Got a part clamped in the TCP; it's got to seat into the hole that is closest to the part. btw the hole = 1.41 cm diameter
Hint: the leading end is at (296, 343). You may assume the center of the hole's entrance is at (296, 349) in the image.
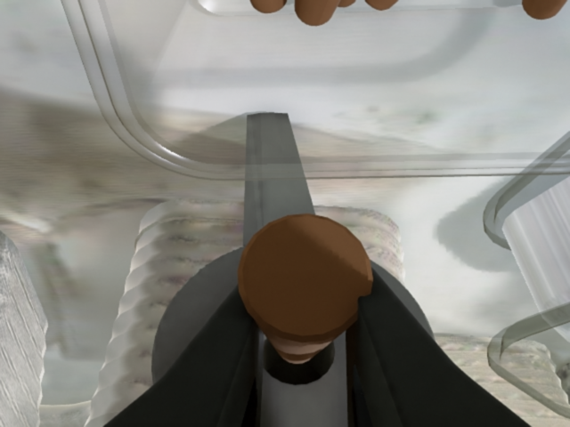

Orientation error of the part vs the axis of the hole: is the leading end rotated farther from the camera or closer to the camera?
farther
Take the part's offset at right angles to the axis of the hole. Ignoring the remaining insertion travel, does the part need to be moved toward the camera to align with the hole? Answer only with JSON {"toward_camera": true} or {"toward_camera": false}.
{"toward_camera": true}
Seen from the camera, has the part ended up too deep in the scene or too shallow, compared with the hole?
Too deep
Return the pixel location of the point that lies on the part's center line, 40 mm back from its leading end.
(305, 273)
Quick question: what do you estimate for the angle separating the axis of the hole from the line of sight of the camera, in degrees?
29 deg
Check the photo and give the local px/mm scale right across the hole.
5.4
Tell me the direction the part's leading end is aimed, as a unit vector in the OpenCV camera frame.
[-0.01, 0.41, 0.91]
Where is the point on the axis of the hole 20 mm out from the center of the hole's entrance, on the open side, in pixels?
(302, 287)
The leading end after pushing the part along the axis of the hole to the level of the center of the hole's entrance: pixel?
(296, 345)
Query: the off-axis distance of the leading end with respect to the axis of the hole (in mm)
0.6 mm
